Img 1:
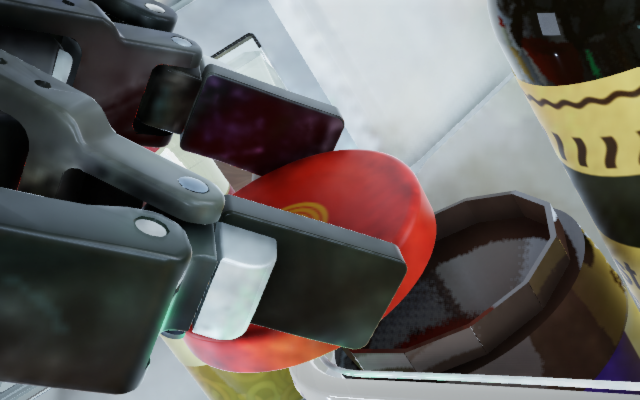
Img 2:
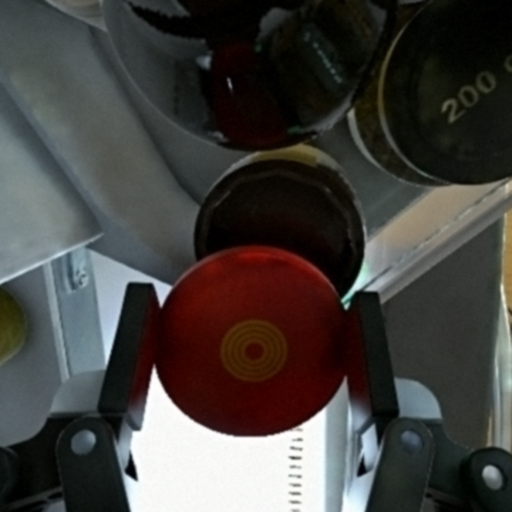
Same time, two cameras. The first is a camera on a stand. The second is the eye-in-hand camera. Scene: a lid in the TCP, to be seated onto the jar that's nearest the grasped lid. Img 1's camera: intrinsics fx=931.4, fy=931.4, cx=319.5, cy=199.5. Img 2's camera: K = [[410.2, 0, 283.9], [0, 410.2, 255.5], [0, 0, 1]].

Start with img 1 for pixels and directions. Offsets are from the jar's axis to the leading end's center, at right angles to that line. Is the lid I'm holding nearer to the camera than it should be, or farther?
It's farther than it should be.
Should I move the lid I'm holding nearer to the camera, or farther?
I should move it nearer.
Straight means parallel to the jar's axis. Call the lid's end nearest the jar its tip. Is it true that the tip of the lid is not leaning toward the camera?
Yes
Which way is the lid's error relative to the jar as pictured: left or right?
Left
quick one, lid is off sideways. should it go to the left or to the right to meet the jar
to the right
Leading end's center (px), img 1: (305, 268)
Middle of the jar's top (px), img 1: (438, 266)
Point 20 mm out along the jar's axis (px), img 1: (396, 195)
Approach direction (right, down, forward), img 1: [0.50, 0.80, 0.34]
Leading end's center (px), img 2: (253, 337)
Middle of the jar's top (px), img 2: (275, 252)
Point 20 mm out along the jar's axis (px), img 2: (268, 270)
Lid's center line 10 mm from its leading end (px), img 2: (254, 349)
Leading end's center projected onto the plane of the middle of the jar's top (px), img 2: (259, 320)
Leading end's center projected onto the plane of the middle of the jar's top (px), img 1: (335, 313)
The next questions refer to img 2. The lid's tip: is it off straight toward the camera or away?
Away, by 7°.
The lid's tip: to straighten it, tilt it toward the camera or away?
Toward, by 7°.
